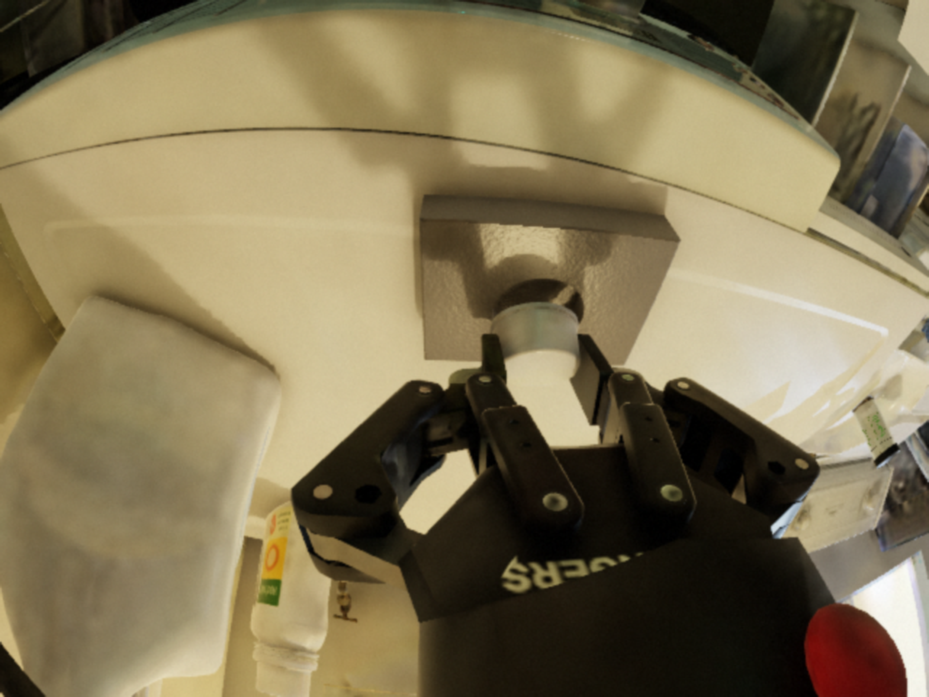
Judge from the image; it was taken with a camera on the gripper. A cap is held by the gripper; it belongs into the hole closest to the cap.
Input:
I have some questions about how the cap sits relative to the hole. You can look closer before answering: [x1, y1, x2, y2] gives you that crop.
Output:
[440, 240, 620, 420]
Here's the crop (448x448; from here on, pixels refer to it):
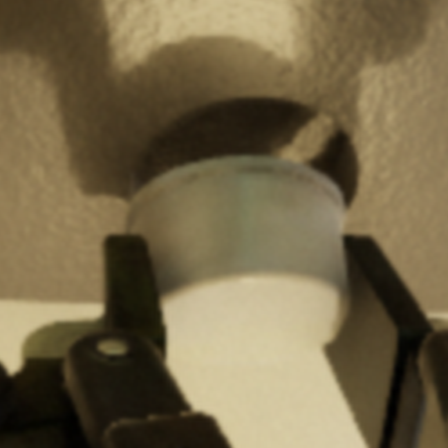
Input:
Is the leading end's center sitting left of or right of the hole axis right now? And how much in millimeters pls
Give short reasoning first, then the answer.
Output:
Leading end at (234, 217), hole at (246, 186)
Gap along the axis ≈ 6.7 mm
Pushed straight in, it lands at (230, 190)
Its miss has a component of 16.3 px left
Scale that way ≈ 5.73 px/mm
Offset = 16.3 / 5.73 = 2.8 mm
=> left, 2.8 mm
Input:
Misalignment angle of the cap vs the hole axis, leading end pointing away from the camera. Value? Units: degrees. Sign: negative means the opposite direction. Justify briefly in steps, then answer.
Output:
Leading end at (234, 217)
20 mm back along its center line: (244, 324)
If it were straight, that would be at (247, 308)
The difference has a component of 17.3 px away from the camera
At about 3.93 px/mm, that's 17.3 / 3.93 = 4.4 mm
Its back end leans asin(4.4 / 20) = 13° that way, so its leading end points toward the camera
=> -13
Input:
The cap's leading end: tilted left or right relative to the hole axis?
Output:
right
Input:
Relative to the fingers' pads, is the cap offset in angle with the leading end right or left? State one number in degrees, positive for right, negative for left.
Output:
0
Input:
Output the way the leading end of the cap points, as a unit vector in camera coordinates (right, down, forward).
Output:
[0.00, -0.88, 0.48]
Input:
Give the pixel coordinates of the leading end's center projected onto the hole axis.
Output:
(250, 213)
